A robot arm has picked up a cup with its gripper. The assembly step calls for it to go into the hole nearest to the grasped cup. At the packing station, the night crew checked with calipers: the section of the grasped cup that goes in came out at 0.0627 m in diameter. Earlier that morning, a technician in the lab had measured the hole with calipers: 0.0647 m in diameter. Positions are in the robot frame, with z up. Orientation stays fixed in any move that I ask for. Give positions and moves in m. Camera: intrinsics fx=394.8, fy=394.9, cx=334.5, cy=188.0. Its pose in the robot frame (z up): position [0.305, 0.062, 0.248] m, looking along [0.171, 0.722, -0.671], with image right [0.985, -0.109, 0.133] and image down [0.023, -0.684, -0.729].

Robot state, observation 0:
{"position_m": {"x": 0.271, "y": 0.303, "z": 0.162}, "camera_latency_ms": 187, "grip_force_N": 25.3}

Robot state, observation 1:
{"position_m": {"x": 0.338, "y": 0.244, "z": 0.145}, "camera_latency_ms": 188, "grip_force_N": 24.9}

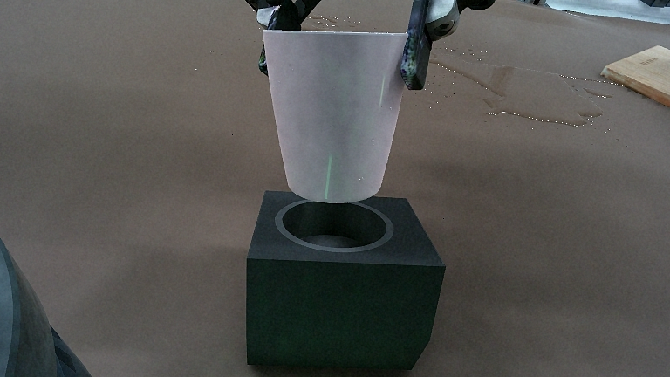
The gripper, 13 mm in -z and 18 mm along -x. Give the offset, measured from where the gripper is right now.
{"x": -0.018, "y": 0.000, "z": -0.013}
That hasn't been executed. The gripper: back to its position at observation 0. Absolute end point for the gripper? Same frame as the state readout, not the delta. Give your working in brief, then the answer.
Now at {"x": 0.338, "y": 0.244, "z": 0.145}
Move by {"x": -0.067, "y": 0.059, "z": 0.017}
x: 0.338 - 0.067 = 0.271
y: 0.244 + 0.059 = 0.303
z: 0.145 + 0.017 = 0.162
Answer: {"x": 0.271, "y": 0.303, "z": 0.162}
